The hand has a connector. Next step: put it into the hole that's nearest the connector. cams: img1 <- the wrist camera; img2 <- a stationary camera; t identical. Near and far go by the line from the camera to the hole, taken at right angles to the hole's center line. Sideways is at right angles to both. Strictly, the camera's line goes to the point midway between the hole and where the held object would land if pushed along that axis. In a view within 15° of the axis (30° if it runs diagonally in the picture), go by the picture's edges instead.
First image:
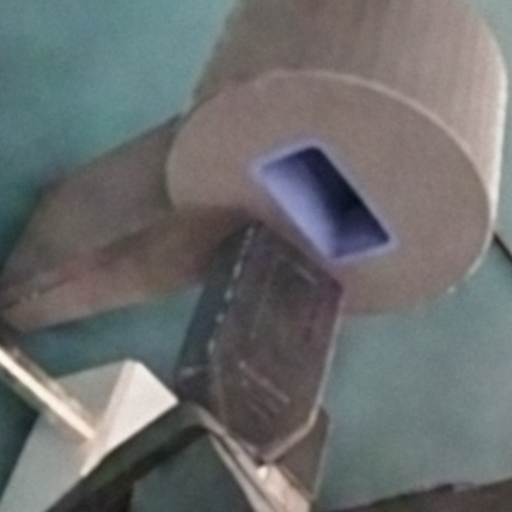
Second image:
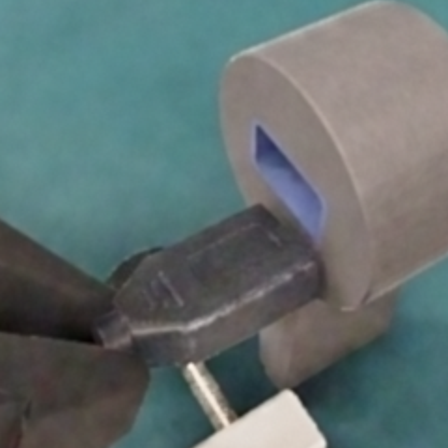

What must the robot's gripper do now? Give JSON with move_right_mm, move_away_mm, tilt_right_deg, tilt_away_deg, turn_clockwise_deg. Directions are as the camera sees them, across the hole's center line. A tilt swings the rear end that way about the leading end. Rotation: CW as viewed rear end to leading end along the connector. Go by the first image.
{"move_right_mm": 3.3, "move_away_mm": -11.0, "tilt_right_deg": 1, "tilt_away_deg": 0, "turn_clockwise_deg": 13}

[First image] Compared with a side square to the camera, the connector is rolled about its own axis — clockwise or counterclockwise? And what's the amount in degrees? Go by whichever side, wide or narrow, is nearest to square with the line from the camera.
30 degrees clockwise

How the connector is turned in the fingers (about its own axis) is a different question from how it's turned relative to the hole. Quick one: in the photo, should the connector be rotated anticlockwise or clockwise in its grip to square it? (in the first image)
It should be rotated clockwise in its grip.

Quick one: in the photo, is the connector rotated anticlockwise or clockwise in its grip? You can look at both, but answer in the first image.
It's rotated anticlockwise in its grip.
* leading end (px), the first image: [283, 263]
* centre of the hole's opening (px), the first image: [324, 205]
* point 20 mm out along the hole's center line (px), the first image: [294, 322]
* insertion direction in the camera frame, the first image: [0.22, -0.58, 0.79]
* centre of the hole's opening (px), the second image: [286, 180]
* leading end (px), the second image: [290, 247]
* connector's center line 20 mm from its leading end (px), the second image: [185, 302]
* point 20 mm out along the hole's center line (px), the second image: [180, 231]
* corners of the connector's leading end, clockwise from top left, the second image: [260, 197], [318, 258], [322, 301], [265, 238]
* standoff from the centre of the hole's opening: 2 mm
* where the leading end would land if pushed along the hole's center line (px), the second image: [301, 242]
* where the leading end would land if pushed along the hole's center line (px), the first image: [286, 252]
